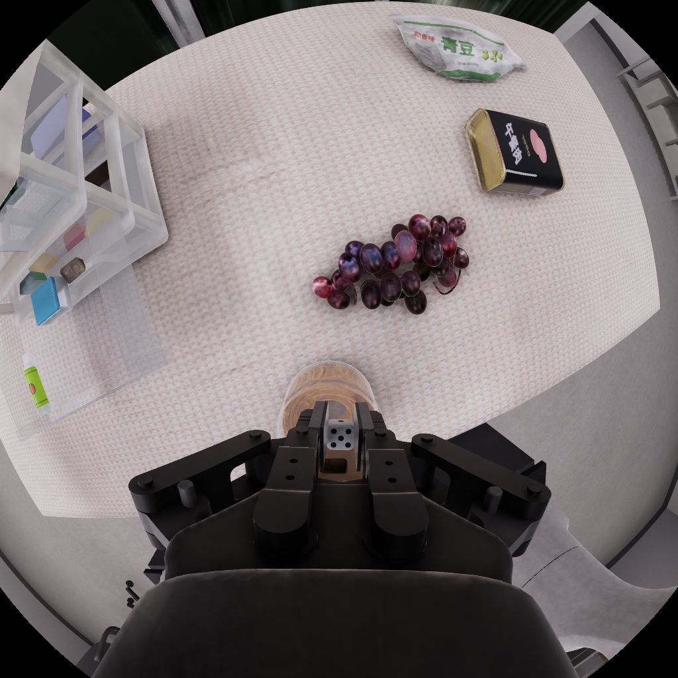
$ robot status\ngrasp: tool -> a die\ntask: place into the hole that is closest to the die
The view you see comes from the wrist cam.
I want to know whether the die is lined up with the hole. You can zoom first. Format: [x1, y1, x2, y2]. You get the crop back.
[300, 390, 400, 490]
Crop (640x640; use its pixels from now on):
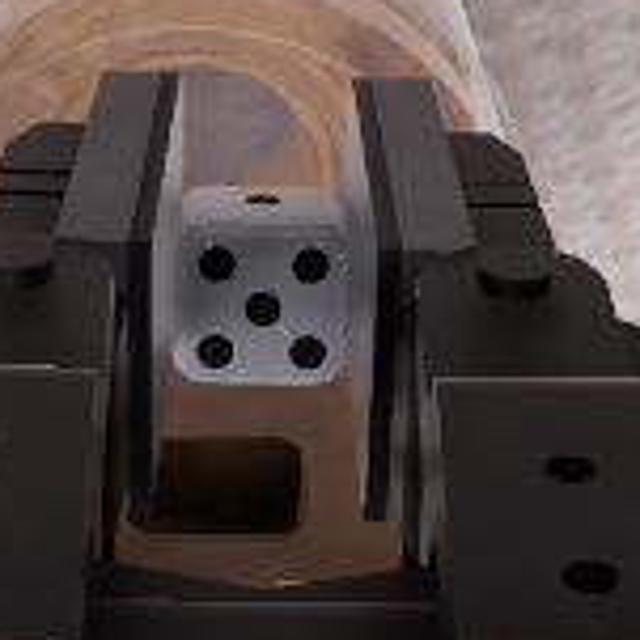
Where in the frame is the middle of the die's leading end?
(257, 363)
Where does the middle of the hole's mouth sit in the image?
(216, 483)
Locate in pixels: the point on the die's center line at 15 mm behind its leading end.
(261, 203)
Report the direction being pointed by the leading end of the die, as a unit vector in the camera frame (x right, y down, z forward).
[-0.02, 1.00, -0.03]
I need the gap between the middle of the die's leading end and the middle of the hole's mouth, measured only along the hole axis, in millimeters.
10.2 mm
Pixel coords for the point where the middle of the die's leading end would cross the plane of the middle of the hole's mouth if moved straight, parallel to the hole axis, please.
(255, 459)
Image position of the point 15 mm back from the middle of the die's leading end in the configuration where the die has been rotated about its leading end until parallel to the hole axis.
(260, 212)
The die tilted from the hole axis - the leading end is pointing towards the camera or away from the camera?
Towards
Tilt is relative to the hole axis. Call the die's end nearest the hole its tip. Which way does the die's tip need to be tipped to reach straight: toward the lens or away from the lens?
Away from the lens, by 10°.
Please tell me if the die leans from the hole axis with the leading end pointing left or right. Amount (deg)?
0°
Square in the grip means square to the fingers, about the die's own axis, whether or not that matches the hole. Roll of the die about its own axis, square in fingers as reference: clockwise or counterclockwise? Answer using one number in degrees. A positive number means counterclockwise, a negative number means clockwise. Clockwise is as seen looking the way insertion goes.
2
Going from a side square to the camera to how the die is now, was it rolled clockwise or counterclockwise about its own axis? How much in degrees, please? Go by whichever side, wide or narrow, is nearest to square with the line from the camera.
Counterclockwise, 2°
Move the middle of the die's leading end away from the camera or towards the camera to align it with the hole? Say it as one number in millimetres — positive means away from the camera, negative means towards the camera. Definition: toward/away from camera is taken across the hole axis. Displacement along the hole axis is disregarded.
-4.4
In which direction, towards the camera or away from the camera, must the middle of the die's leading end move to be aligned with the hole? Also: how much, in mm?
Towards, 4.4 mm
